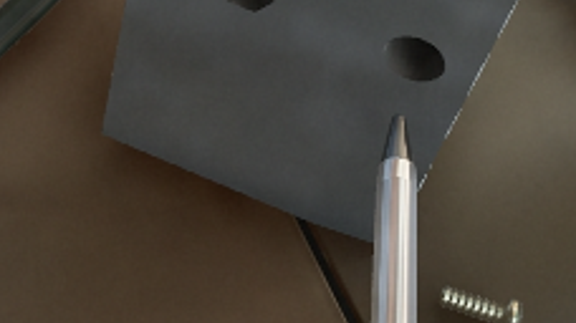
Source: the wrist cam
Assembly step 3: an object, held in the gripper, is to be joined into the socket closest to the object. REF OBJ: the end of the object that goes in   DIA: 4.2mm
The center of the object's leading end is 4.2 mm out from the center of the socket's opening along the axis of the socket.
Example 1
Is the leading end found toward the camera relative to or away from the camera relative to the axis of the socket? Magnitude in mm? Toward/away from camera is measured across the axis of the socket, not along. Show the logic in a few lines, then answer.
Leading end at (398, 117), socket at (414, 59)
Gap along the axis ≈ 4.2 mm
Pushed straight in, it lands at (408, 89)
Its miss has a component of 29.9 px away from the camera
Scale that way ≈ 5.97 px/mm
Offset = 29.9 / 5.97 = 5.0 mm
=> away, 5.0 mm

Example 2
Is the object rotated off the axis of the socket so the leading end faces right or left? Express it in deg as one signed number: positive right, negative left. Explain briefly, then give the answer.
Leading end at (398, 117)
20 mm back along its center line: (395, 279)
If it were straight, that would be at (341, 273)
The difference has a component of 53.1 px right
At about 10.51 px/mm, that's 53.1 / 10.51 = 5.1 mm
Its tail end leans asin(5.1 / 20) = 15° that way, so its leading end points left
=> -15

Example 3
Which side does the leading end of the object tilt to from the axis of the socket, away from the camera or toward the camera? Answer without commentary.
away
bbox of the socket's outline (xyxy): [383, 36, 445, 82]
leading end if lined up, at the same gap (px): (403, 87)
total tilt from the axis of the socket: 15°
